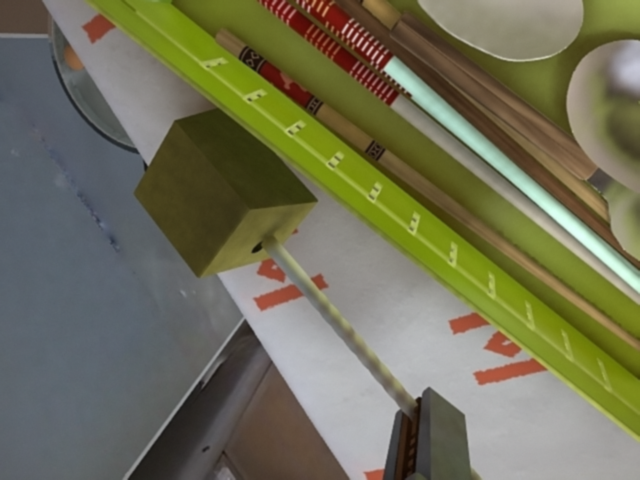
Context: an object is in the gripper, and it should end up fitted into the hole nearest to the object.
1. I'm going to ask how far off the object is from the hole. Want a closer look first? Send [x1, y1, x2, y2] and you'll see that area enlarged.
[220, 200, 320, 300]
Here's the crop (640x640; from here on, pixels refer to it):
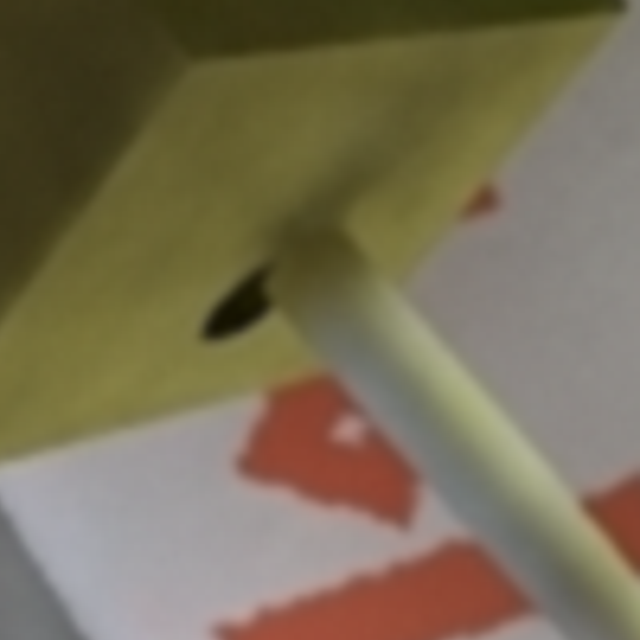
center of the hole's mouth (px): x=250, y=301
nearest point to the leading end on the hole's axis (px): x=264, y=317
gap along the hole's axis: 1 mm
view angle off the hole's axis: 71 degrees
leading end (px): x=297, y=253
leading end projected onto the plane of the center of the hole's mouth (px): x=283, y=237
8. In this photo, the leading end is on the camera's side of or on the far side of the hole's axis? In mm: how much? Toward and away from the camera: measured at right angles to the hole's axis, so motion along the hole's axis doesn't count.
5 mm to the camera's side
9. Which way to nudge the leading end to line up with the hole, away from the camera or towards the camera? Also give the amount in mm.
5 mm away
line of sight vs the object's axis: 71 degrees
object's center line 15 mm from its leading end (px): x=456, y=440
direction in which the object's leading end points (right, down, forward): [-0.64, -0.72, 0.25]
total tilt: 1 degree
